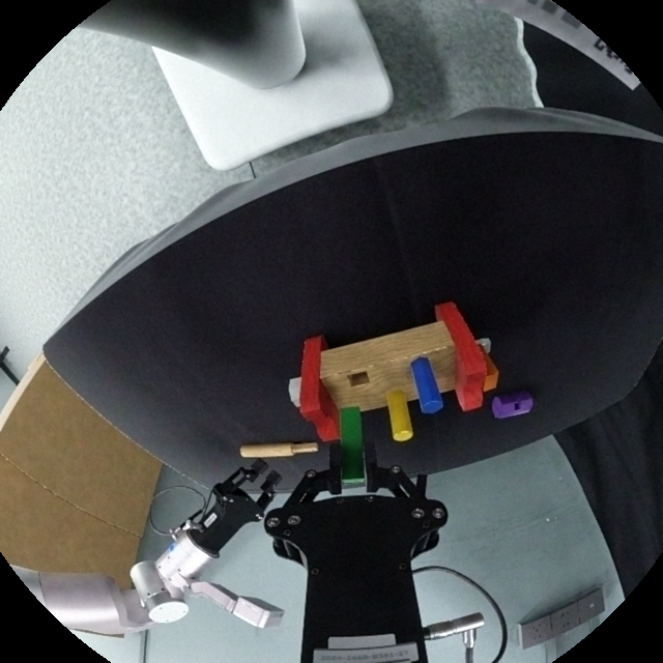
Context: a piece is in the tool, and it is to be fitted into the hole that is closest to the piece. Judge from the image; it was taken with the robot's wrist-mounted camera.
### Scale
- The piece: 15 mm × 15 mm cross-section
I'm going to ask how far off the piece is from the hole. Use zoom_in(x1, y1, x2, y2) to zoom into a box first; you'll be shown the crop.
zoom_in(270, 330, 420, 480)
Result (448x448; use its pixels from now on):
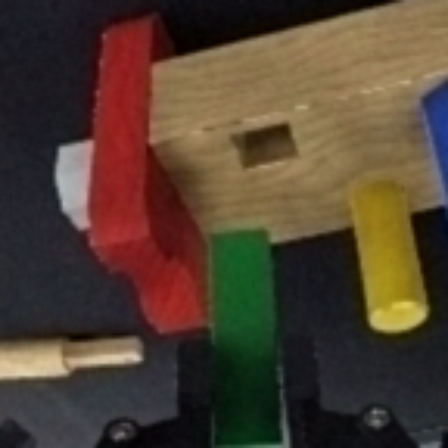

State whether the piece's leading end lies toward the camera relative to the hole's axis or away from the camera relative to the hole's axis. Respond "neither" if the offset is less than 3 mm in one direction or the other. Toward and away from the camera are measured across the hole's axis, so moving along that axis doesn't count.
Away

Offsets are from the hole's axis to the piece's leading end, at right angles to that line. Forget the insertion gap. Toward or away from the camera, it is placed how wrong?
Too far away from the camera

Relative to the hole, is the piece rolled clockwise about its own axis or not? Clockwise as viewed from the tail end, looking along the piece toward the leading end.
Yes

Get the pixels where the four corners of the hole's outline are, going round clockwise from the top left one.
(230, 135), (287, 122), (301, 158), (246, 170)

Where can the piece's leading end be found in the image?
(239, 240)

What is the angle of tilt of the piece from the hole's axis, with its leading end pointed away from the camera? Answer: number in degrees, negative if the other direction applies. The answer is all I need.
-11

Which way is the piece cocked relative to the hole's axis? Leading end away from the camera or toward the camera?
Toward

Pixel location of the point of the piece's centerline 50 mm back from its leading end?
(249, 435)

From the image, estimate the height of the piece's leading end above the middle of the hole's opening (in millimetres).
25.2 mm

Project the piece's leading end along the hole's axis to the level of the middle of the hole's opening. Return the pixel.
(235, 163)

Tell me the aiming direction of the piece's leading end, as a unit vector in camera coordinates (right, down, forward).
[-0.02, -0.78, 0.63]
